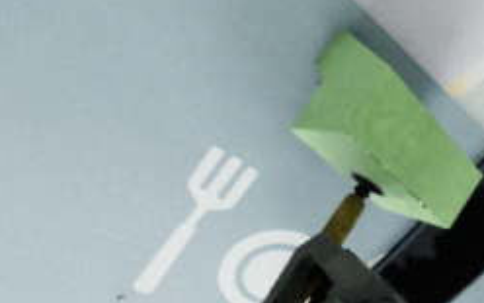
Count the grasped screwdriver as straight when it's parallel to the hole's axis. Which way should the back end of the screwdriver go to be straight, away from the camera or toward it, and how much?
Away from the camera, 21 degrees.

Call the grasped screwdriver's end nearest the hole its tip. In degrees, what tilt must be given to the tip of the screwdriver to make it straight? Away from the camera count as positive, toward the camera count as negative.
-21°
